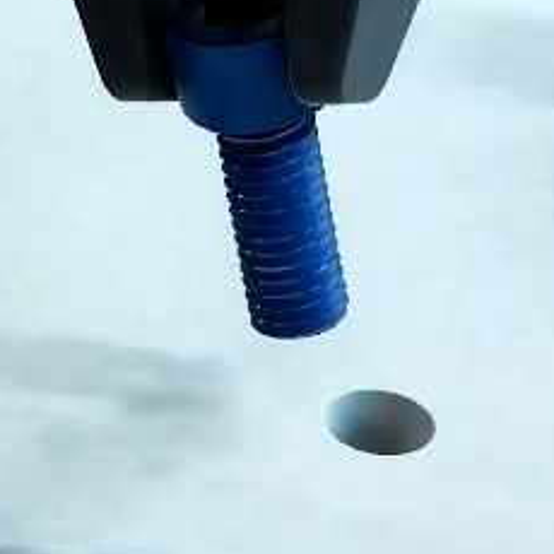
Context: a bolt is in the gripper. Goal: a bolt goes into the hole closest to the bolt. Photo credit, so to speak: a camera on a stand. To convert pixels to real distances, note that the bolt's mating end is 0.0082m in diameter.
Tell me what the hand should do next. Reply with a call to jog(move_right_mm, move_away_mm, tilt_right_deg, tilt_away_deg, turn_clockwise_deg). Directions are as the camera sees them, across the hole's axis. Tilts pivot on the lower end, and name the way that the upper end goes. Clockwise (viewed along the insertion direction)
jog(7.5, -1.7, 16, -1, 0)
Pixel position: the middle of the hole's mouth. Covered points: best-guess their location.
[378, 421]
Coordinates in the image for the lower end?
[300, 316]
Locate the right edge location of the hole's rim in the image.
[434, 429]
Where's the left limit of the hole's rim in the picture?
[324, 412]
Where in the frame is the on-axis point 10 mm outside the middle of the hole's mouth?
[394, 319]
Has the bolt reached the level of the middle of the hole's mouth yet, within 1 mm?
no
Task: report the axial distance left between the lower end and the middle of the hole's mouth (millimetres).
7.8
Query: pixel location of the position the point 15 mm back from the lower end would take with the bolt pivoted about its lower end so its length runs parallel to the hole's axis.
[323, 160]
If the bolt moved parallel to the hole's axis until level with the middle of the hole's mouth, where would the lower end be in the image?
[289, 395]
